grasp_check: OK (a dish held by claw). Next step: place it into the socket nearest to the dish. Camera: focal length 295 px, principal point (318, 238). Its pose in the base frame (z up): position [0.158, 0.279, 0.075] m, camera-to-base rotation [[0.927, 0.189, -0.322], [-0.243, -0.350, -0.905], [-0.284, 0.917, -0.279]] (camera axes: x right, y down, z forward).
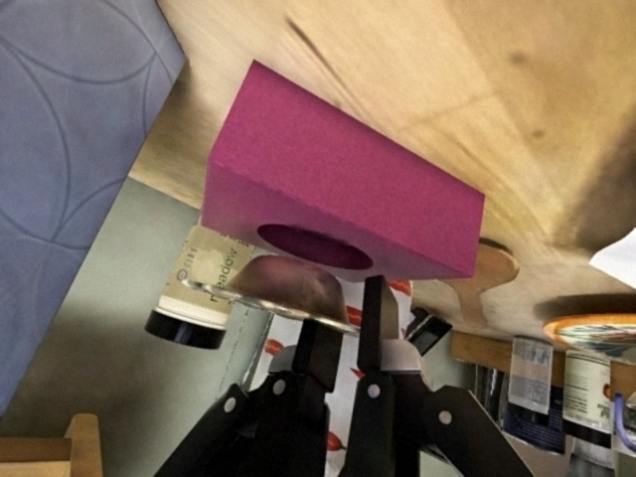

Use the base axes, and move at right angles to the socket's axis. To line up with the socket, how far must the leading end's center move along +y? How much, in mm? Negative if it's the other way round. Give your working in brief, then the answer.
Move right ≈ 4.8 mm, along [0.94, -0.35, 0.00]
Move farther from the camera ≈ 2.7 mm, along [-0.35, -0.94, 0.00]
y: 4.8 × -0.35 + 2.7 × -0.94 = -4.2 mm
=> -4.2
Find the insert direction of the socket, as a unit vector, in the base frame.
[0.00, 0.00, -1.00]
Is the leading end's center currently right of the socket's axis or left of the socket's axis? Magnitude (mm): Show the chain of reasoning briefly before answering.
Leading end at (298, 267), socket at (314, 249)
Gap along the axis ≈ 11.5 mm
Pushed straight in, it lands at (305, 245)
Its miss has a component of 9.4 px left
Scale that way ≈ 1.97 px/mm
Offset = 9.4 / 1.97 = 4.8 mm
=> 4.8 mm left
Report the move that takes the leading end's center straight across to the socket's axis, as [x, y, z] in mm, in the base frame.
[3.5, -4.2, 0.0]
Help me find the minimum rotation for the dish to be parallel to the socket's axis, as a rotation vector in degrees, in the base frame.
[0, -1, 0]
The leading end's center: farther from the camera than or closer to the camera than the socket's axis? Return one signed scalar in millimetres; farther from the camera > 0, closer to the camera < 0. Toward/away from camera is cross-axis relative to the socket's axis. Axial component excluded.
-2.7
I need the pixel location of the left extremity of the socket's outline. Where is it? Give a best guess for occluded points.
(256, 231)
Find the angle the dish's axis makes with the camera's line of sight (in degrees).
80
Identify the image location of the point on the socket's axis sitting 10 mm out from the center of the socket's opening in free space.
(308, 268)
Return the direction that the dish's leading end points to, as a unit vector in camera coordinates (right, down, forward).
[0.27, -0.92, 0.29]
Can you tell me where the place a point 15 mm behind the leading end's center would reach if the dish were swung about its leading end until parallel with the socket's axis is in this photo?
(289, 296)
